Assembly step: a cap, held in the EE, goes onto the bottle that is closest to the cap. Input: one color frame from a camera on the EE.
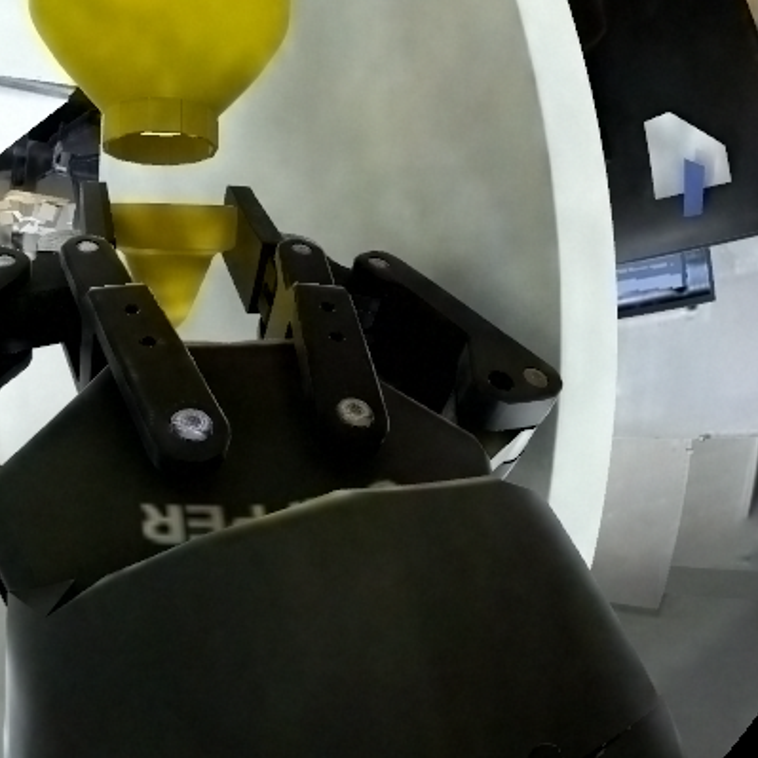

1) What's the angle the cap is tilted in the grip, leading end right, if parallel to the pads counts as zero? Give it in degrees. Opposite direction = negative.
0
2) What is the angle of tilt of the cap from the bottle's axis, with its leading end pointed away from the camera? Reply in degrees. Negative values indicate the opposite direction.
-11
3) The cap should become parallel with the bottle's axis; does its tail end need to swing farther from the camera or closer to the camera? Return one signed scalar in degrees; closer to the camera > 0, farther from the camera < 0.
11
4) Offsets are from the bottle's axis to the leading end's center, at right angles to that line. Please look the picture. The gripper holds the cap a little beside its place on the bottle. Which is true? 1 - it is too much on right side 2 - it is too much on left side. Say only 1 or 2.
1
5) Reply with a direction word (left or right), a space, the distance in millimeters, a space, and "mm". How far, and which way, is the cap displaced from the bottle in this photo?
right 3.1 mm
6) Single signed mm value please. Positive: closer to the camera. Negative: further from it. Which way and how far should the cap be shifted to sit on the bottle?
7.3
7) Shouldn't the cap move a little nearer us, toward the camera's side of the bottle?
Yes
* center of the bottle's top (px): (159, 150)
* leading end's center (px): (169, 204)
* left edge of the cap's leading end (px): (102, 203)
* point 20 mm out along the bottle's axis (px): (158, 220)
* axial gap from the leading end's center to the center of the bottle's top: 14.0 mm
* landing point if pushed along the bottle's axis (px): (170, 157)
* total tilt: 11°
